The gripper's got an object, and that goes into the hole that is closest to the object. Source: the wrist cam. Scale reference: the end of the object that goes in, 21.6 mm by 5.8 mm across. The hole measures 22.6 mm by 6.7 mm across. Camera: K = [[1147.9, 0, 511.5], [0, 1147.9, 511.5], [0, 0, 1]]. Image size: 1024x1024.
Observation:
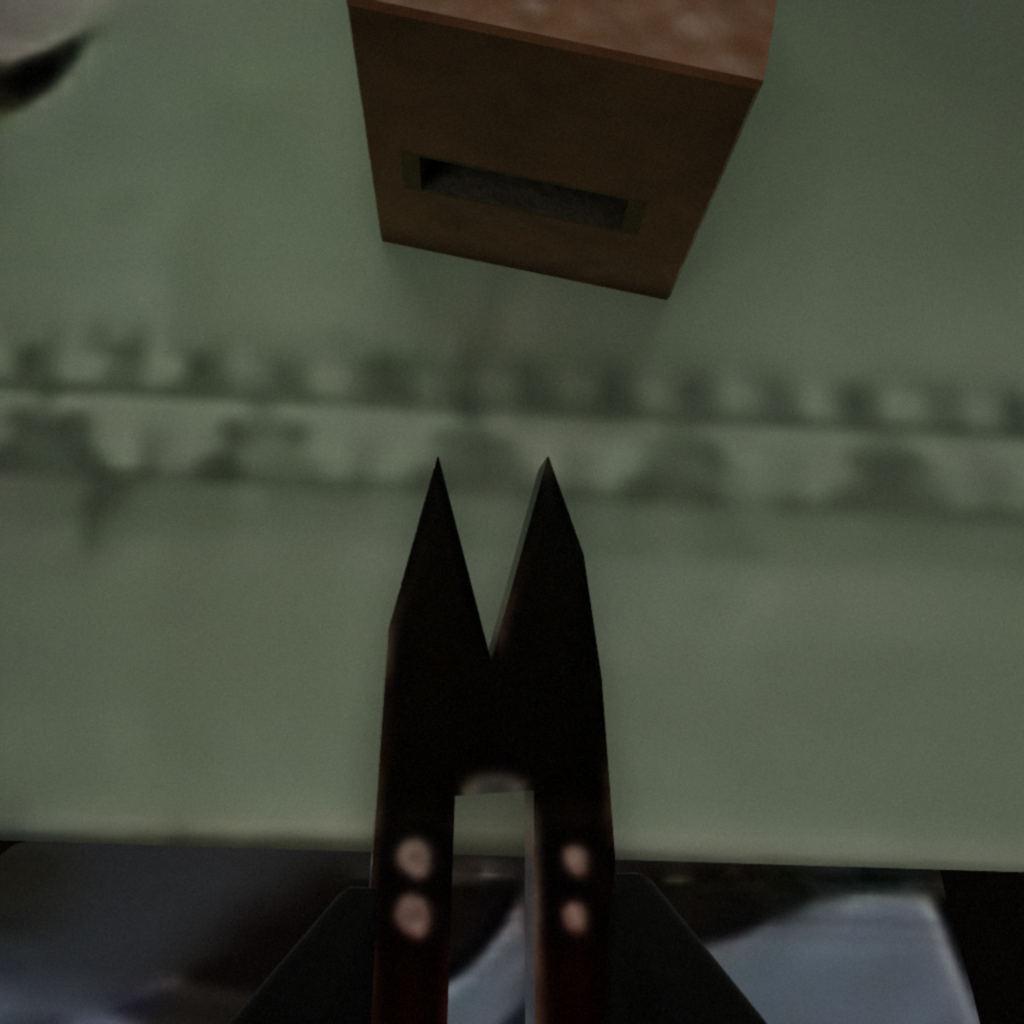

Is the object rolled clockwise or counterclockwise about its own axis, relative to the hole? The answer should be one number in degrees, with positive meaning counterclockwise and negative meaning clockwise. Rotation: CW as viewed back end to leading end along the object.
-6
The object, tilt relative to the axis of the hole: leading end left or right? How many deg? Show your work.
Leading end at (491, 460)
50 mm back along its center line: (486, 979)
If it were straight, that would be at (380, 971)
The difference has a component of 105.9 px right
At about 10.76 px/mm, that's 105.9 / 10.76 = 9.8 mm
Its back end leans asin(9.8 / 50) = 11° that way, so its leading end points left
Final answer: Left, 11°
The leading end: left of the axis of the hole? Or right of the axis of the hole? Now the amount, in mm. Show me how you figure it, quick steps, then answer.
Leading end at (491, 460), hole at (522, 194)
Gap along the axis ≈ 30.0 mm
Pushed straight in, it lands at (547, 199)
Its miss has a component of 25.7 px right
Scale that way ≈ 9.24 px/mm
Offset = 25.7 / 9.24 = 2.8 mm
Final answer: Right, 2.8 mm
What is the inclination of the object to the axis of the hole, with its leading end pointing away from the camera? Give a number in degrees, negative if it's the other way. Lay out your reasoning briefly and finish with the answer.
If it were straight, the object would be seen about 74° from end-on
It's seen about 76° from end-on
Its back end leans 76 - 74 = 2° away from the camera, so its leading end points toward the camera
Final answer: -2
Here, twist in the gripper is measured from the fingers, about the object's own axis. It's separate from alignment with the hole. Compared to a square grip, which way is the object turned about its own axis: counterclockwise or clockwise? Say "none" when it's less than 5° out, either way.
Clockwise
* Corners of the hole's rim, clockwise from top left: (419, 156), (628, 200), (620, 229), (421, 188)
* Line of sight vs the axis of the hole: 61°
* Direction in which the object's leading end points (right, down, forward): [0.00, -0.98, 0.20]
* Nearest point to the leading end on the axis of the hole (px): (464, 455)
